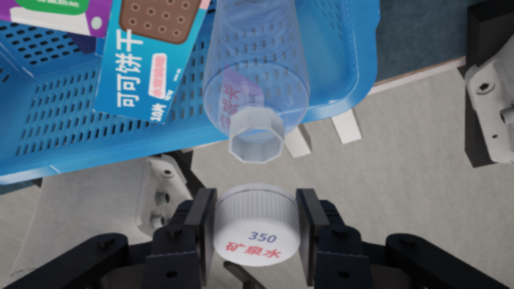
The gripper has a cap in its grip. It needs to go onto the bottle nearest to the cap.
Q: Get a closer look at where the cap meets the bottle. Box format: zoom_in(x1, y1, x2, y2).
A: zoom_in(180, 80, 370, 270)
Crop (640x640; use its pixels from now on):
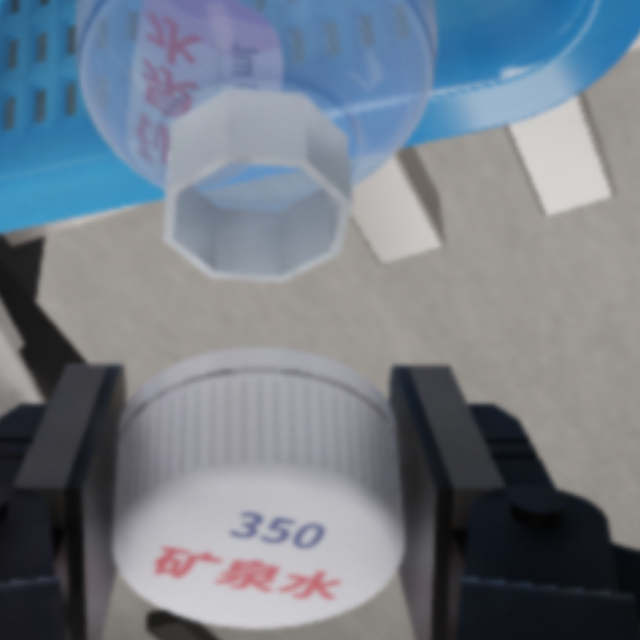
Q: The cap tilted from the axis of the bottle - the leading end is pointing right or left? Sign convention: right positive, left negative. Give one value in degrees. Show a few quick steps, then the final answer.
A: Leading end at (257, 434)
10 mm back along its center line: (258, 506)
If it were straight, that would be at (258, 509)
The difference has a component of 0.3 px right
At about 8.77 px/mm, that's 0.3 / 8.77 = 0.0 mm
Its back end leans asin(0.0 / 10) = 0° that way
=> 0
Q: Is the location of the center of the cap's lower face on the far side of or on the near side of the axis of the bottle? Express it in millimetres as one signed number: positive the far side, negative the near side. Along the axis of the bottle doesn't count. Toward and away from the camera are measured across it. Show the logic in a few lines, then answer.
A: Leading end at (257, 434), bottle at (256, 222)
Gap along the axis ≈ 36.0 mm
Pushed straight on, it lands at (256, 211)
Its miss has a component of 11.0 px to the near side
Scale that way ≈ 4.85 px/mm
Offset = 11.0 / 4.85 = 2.3 mm
=> -2.3
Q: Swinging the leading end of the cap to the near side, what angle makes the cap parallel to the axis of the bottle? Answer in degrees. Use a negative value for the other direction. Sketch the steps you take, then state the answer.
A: If it were straight, the cap would be seen about 57° from end-on
It's seen about 54° from end-on
Its back end leans 57 - 54 = 3° to the near side, so its leading end points to the far side
=> 3
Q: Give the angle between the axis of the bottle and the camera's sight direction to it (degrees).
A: 48°
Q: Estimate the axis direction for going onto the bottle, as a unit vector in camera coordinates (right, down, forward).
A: [-0.01, -0.74, 0.67]
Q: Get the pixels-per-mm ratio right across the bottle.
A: 7.1
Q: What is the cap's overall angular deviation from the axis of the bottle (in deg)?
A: 3°
